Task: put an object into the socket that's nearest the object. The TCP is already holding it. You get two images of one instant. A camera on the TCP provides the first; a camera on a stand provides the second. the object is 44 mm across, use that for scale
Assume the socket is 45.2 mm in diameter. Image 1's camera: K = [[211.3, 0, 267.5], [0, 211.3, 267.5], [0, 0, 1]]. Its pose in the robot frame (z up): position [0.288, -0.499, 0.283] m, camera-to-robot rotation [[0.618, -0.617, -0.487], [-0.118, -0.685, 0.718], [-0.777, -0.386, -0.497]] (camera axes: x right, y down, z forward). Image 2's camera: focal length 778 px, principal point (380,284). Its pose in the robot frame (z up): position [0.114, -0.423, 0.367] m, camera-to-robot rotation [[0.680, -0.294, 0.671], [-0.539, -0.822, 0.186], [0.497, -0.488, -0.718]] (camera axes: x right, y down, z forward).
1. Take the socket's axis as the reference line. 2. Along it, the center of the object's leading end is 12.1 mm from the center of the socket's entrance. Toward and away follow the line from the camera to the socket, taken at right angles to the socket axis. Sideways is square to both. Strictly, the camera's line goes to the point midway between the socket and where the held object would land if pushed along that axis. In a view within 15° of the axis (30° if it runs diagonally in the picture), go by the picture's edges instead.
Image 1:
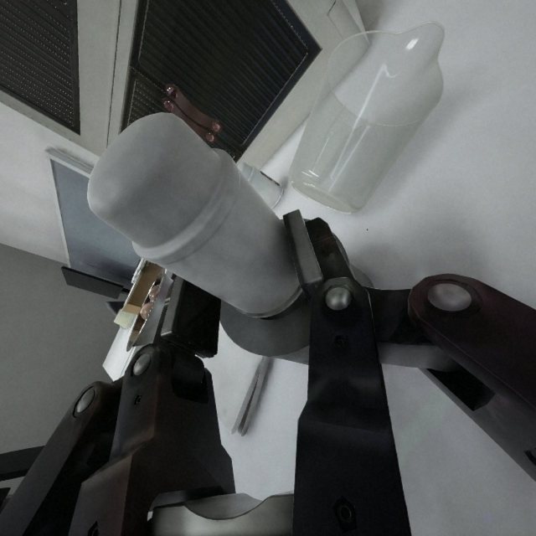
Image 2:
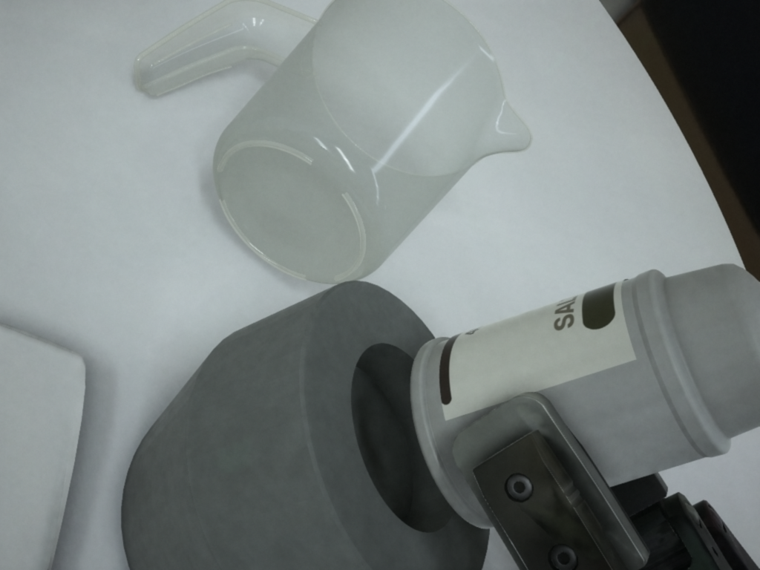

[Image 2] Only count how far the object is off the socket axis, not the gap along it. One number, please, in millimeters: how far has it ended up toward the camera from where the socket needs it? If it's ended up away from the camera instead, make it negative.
-1.8 mm
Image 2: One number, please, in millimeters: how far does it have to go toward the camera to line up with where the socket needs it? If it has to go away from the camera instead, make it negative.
+1.8 mm
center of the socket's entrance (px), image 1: (272,277)
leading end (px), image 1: (266,272)
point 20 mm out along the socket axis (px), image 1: (253,261)
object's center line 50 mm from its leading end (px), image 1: (187,207)
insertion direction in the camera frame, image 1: [0.46, 0.41, 0.78]
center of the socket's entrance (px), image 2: (409,434)
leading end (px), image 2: (460,431)
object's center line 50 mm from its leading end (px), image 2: (676,365)
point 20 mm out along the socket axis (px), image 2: (483,409)
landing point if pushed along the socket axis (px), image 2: (416,445)
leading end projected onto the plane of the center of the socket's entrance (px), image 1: (276,281)
